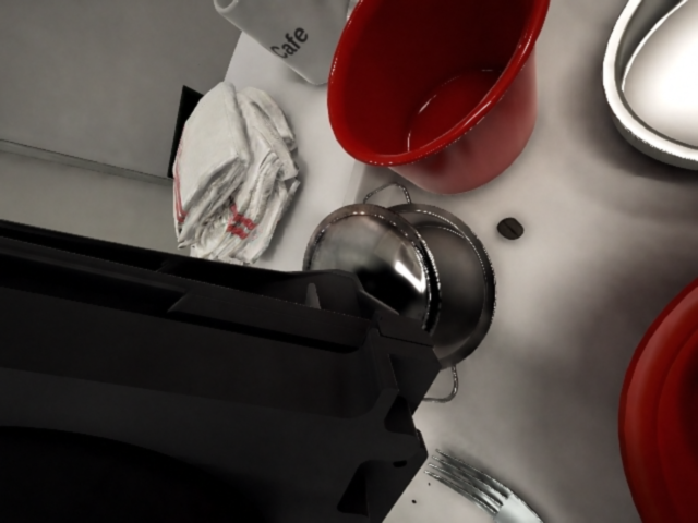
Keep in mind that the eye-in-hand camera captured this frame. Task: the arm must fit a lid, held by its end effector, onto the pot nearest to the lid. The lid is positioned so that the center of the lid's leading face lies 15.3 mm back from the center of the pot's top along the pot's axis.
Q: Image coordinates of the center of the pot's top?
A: [400, 286]

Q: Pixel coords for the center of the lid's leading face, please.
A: [359, 286]

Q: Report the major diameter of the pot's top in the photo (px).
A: 171

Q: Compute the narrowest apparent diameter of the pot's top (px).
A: 156

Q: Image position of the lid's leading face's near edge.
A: [428, 277]

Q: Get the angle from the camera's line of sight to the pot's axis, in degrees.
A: 27

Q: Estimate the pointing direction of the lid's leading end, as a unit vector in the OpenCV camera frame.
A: [0.60, -0.10, 0.79]

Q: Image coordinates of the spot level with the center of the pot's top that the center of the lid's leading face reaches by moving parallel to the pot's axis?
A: [373, 284]

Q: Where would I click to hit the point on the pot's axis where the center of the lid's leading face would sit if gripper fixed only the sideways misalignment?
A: [387, 288]

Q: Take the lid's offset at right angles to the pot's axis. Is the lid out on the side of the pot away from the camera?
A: Yes

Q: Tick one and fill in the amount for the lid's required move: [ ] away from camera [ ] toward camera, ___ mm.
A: Toward camera, 19.1 mm

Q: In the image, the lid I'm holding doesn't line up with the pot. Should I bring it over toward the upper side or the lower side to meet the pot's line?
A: lower

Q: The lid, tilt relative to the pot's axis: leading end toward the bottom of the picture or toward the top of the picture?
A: Up
